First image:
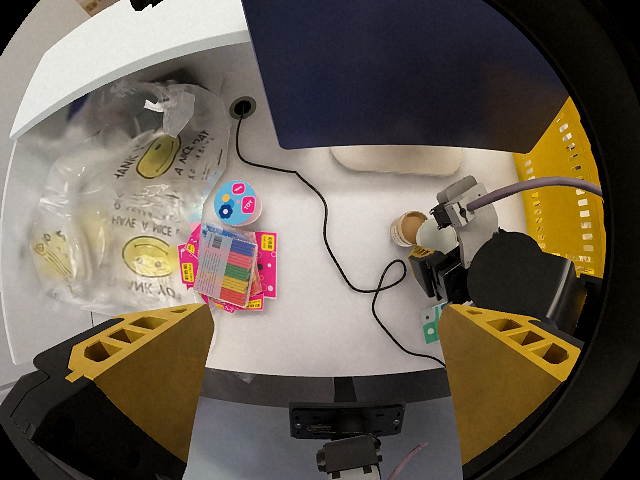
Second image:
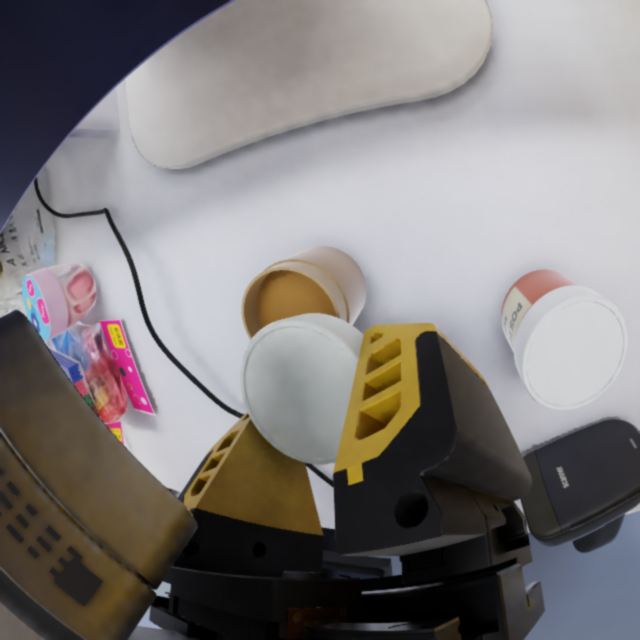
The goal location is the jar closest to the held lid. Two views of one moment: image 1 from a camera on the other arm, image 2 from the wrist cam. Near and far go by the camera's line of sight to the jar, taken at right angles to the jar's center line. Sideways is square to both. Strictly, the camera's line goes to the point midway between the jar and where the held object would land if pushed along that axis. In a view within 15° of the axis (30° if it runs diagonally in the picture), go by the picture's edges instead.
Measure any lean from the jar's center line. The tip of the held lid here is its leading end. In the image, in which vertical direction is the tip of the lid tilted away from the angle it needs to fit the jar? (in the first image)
Down
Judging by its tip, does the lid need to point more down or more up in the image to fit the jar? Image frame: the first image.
up
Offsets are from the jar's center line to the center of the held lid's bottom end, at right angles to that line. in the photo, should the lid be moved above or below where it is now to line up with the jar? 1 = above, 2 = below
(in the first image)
1
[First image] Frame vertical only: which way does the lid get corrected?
Toward the top
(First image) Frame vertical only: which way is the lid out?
Toward the bottom
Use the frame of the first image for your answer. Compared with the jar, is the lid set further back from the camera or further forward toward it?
Further back
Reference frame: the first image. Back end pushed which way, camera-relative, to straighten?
Away from the camera.
